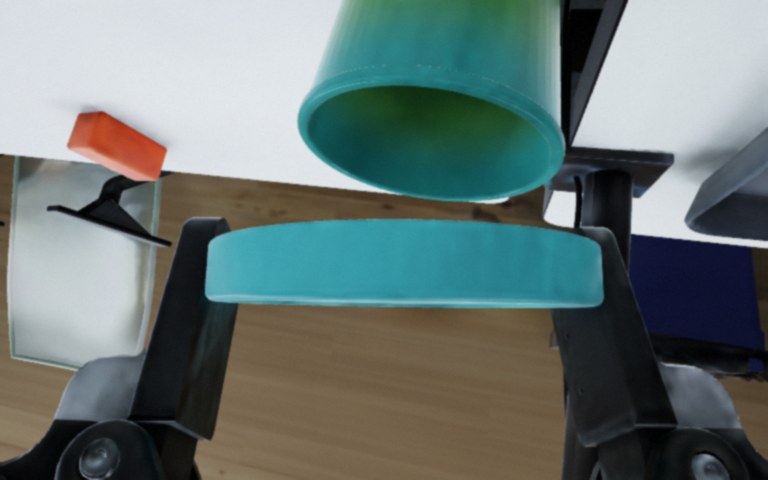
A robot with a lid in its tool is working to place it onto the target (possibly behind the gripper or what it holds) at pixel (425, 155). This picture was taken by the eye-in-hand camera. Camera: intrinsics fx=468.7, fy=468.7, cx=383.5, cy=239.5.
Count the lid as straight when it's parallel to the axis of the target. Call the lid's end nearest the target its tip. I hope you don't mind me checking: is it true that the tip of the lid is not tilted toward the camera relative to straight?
No

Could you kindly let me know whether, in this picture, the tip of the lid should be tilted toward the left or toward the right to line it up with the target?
The tip should be tilted toward the right.

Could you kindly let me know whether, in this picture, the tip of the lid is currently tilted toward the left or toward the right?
The tip is tilted toward the left.

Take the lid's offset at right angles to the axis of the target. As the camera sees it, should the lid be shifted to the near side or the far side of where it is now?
the far side
